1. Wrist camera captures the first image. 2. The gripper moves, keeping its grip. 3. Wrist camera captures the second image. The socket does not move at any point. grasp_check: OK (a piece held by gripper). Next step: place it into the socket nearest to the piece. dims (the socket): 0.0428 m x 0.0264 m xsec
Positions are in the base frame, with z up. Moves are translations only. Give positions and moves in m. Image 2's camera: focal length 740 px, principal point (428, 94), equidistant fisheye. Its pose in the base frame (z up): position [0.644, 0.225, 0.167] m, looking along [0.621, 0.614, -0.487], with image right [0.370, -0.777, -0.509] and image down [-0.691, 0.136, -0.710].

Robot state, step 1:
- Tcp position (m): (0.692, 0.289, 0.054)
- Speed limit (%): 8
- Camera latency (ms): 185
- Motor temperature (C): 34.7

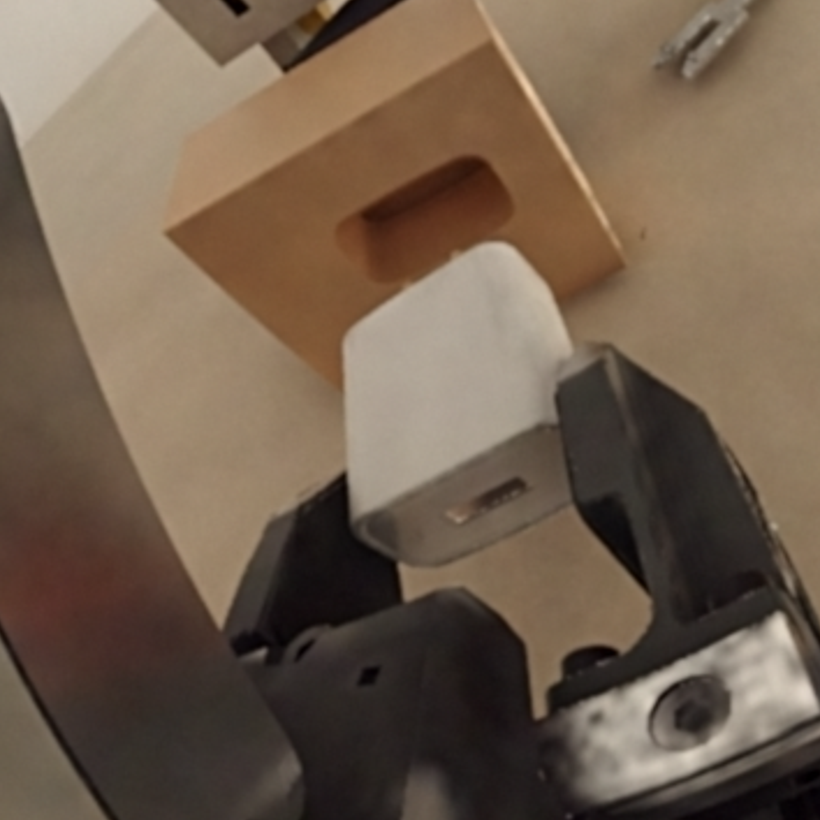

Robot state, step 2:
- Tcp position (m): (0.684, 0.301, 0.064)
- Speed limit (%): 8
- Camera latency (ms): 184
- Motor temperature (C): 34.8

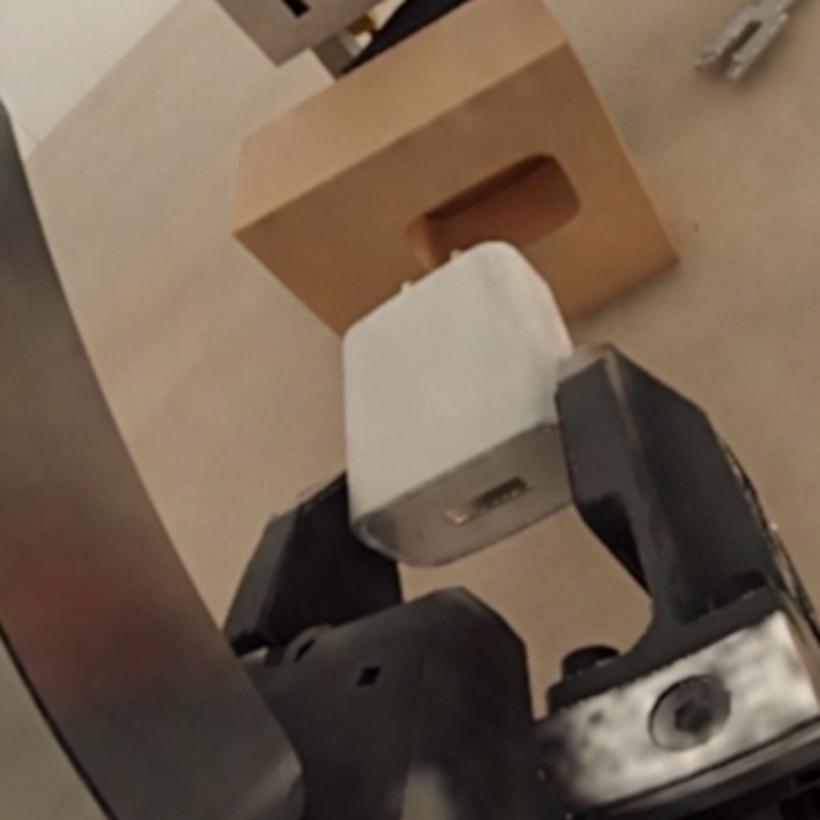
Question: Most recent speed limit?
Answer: 8%
